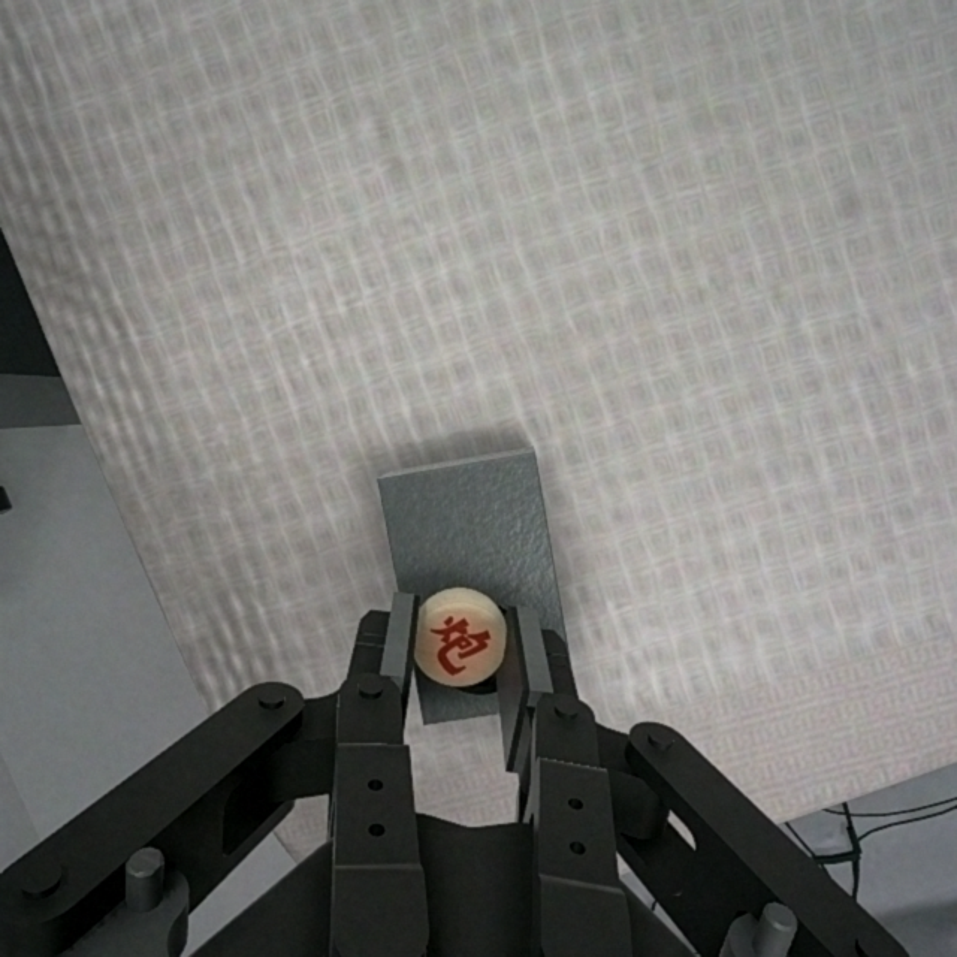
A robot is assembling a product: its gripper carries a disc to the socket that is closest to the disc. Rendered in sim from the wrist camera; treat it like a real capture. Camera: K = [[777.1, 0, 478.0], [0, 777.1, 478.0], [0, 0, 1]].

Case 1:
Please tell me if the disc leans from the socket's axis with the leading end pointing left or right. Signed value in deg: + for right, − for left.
-8
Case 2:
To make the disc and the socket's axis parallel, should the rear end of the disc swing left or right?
left
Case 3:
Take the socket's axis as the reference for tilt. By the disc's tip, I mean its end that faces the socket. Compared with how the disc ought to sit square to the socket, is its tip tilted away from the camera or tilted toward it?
Toward it
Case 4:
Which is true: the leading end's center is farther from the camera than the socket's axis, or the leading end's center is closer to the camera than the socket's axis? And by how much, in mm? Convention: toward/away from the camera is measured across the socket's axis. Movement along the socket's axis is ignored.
closer, 6.9 mm
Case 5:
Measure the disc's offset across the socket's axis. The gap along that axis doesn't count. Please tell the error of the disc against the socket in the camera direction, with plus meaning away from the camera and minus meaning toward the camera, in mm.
-6.9 mm
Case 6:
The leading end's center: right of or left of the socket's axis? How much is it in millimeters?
left, 6.5 mm
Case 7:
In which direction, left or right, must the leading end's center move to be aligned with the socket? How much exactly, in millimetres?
right, 6.5 mm
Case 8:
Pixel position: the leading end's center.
(458, 626)
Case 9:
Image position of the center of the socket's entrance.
(479, 648)
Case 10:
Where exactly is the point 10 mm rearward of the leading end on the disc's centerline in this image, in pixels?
(459, 646)
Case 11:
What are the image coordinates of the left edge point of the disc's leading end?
(414, 620)
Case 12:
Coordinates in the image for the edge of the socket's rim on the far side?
(469, 693)
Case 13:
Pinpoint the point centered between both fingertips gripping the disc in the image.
(459, 646)
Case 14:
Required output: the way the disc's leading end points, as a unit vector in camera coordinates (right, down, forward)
[-0.04, -0.30, 0.95]
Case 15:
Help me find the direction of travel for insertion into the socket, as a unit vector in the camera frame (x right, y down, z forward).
[0.05, -0.10, 0.99]
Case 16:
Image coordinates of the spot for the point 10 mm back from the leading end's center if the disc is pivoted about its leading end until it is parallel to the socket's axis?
(455, 638)
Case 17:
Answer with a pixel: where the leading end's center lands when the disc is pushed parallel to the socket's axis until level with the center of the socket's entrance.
(460, 619)
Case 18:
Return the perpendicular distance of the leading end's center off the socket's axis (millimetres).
9.5 mm
